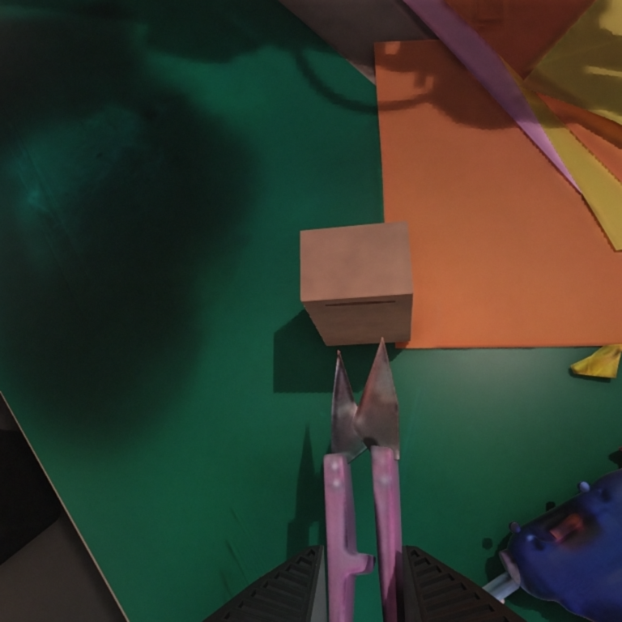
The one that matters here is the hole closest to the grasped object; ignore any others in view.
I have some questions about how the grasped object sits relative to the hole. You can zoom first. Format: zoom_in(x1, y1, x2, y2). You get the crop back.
zoom_in(190, 200, 570, 580)
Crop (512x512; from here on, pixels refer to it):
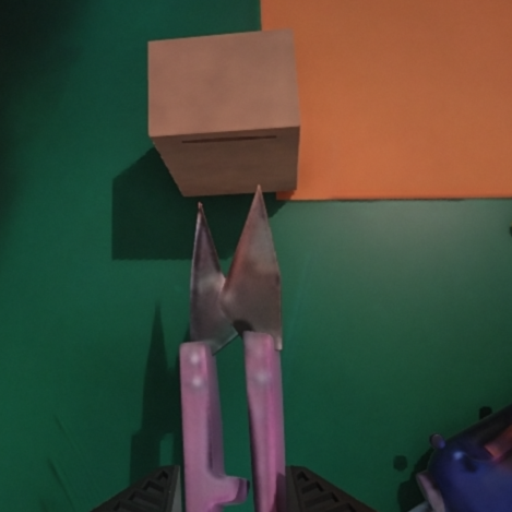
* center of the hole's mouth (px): (228, 139)
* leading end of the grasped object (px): (229, 193)
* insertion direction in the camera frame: [-0.01, -0.95, 0.32]
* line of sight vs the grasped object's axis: 62°
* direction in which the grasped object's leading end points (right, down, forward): [0.01, -0.85, 0.53]
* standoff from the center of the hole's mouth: 16.8 mm
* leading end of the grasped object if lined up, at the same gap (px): (231, 193)
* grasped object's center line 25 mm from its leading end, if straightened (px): (233, 280)
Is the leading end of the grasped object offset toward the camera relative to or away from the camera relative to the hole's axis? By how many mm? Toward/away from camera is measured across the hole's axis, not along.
0.2 mm away
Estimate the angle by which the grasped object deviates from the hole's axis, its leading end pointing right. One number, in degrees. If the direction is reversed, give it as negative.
0
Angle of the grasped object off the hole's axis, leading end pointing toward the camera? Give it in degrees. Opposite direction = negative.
-13
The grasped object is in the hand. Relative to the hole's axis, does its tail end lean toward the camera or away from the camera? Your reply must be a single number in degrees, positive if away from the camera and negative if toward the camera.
-13
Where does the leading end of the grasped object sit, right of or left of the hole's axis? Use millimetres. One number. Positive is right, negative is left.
-0.6
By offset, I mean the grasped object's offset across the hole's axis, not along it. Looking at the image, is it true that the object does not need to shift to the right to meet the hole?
No
